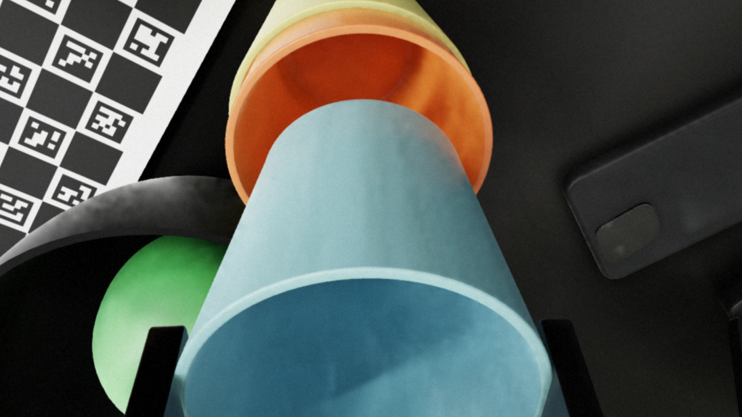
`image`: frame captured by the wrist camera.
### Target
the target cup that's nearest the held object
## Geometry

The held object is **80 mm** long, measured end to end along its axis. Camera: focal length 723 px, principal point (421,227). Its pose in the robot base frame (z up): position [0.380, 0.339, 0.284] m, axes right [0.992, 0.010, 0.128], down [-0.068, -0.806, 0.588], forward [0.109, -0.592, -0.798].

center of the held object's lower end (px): (364,183)
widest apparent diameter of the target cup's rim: 250 px
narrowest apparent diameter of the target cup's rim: 216 px
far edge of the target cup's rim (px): (374,251)
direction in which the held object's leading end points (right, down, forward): [-0.07, -0.63, 0.78]
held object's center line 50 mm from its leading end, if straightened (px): (377,296)
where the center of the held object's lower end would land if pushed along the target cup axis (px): (363,175)

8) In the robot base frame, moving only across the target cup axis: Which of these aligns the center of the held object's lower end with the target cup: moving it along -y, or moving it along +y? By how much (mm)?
+y, 7.3 mm

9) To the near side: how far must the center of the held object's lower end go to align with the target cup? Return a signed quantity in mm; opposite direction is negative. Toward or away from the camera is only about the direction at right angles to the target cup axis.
7.3

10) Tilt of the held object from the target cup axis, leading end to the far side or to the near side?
near side

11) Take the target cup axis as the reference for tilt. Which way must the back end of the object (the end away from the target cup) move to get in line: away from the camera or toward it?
Toward it

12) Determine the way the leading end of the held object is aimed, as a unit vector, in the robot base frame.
[0.06, 0.05, -1.00]

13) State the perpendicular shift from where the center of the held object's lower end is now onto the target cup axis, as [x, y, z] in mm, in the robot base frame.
[0.1, 7.3, 0.0]

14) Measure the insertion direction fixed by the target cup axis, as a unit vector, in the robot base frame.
[0.00, 0.00, -1.00]

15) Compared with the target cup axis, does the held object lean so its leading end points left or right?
right

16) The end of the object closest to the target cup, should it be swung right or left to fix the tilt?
It should be swung left.
